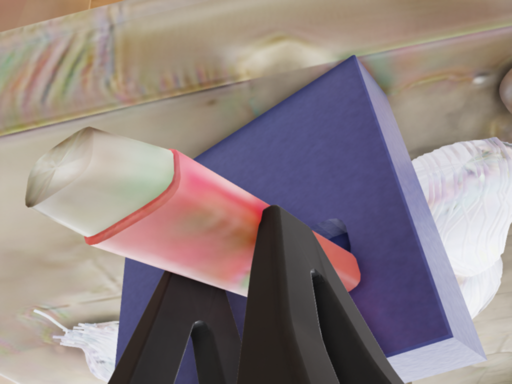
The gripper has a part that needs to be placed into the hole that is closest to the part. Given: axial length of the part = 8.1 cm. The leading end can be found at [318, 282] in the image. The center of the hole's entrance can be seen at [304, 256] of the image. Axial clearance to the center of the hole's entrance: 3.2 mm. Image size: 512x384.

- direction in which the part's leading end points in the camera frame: [0.59, 0.36, 0.72]

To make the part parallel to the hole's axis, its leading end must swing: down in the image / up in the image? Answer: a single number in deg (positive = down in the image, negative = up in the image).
3

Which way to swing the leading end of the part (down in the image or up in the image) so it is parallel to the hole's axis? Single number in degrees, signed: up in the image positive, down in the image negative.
-3
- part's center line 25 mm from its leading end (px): [266, 259]

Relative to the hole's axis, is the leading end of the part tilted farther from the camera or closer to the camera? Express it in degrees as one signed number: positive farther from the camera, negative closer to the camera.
5

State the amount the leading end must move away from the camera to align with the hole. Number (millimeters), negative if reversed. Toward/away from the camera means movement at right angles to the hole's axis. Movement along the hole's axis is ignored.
12.2
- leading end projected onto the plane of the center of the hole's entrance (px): [324, 286]

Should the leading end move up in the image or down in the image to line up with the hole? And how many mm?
4.3 mm up

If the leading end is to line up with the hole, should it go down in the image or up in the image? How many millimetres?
4.3 mm up
